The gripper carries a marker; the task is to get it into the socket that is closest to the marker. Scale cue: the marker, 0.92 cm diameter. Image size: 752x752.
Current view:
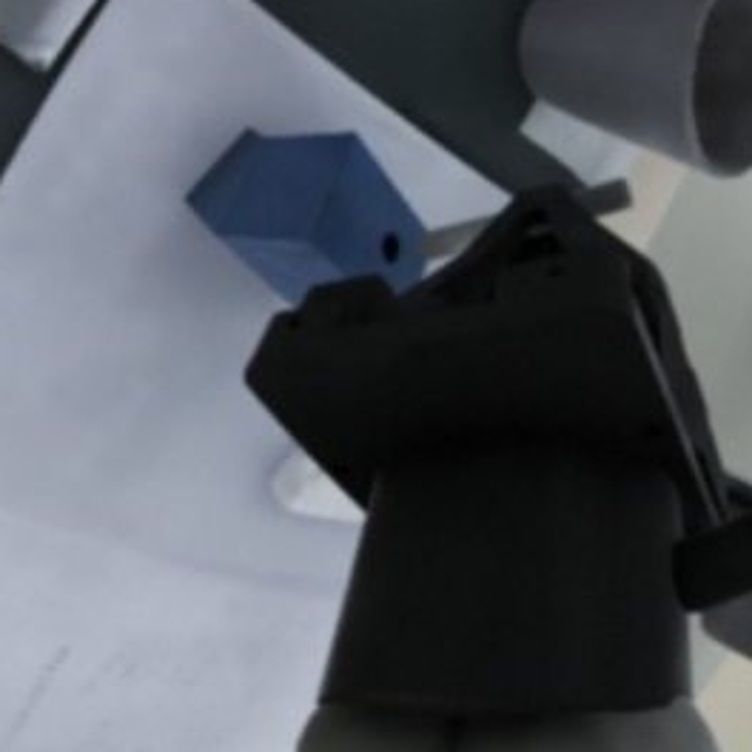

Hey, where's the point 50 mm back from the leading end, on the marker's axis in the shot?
(579, 206)
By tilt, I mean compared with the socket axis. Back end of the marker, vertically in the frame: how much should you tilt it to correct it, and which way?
13°, down
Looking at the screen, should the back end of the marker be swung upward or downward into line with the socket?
downward
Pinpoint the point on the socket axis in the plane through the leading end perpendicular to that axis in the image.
(418, 248)
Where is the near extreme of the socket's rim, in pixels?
(382, 247)
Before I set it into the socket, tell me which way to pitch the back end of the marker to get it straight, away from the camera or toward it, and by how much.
Toward the camera by 5°
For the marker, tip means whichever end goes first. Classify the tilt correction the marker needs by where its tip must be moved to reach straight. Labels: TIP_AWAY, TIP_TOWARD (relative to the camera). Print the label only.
TIP_AWAY
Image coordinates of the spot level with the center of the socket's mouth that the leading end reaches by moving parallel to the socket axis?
(395, 246)
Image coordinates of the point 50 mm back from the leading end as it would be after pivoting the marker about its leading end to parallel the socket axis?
(581, 245)
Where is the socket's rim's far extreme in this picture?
(399, 247)
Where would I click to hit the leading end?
(422, 247)
